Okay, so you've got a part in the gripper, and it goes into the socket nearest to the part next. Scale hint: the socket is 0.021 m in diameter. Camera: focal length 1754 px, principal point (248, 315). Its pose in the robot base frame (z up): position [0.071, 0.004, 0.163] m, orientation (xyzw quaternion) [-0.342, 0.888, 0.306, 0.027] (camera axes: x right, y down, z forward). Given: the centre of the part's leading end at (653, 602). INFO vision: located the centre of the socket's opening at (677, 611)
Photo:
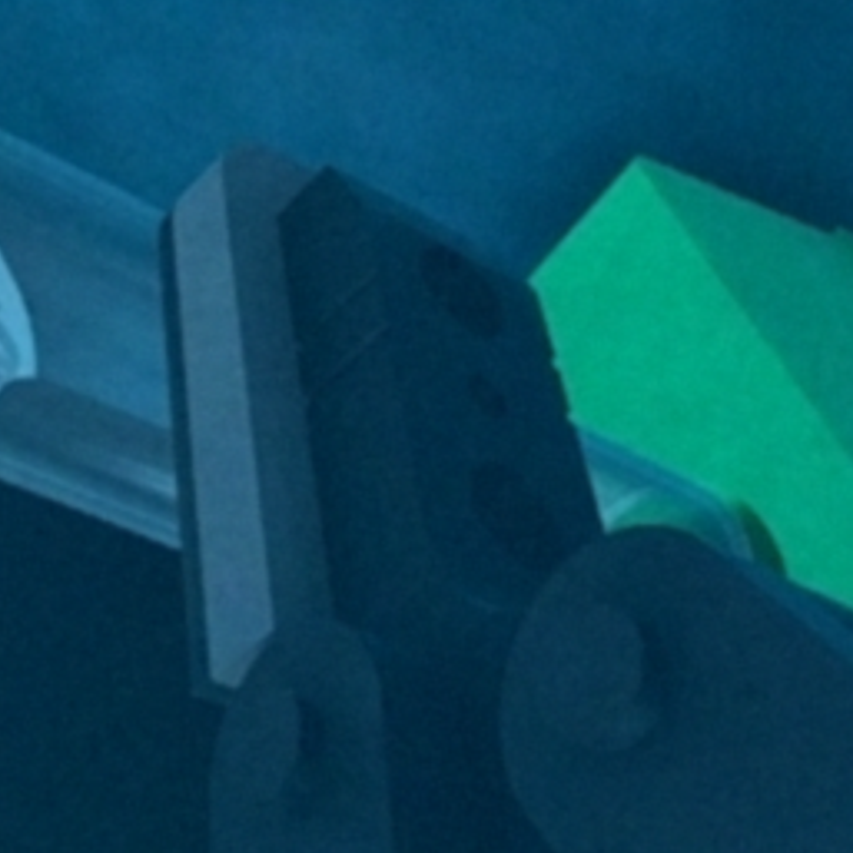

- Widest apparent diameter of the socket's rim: 265 px
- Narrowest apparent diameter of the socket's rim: 213 px
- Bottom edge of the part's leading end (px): (618, 725)
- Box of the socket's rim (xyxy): [577, 481, 790, 745]
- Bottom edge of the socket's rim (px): (657, 743)
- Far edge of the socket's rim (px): (578, 593)
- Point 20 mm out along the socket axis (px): (506, 580)
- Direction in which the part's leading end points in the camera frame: [0.79, 0.39, 0.48]
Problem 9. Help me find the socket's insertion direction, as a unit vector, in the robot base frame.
[-0.82, 0.00, -0.57]
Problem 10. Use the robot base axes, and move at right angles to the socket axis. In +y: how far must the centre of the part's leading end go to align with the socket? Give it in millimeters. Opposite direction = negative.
-0.4
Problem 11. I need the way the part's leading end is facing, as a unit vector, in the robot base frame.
[-0.92, 0.03, -0.39]
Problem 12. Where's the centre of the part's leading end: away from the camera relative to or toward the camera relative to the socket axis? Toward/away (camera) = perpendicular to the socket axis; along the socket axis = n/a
Away
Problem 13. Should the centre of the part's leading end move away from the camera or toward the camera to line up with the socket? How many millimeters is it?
0.8 mm toward
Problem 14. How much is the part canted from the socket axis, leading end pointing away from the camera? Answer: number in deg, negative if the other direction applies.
-6
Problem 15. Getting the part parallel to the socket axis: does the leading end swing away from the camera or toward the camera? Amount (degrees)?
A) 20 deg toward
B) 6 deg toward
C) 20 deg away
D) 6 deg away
D
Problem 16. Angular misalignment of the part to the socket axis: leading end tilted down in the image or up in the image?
Down
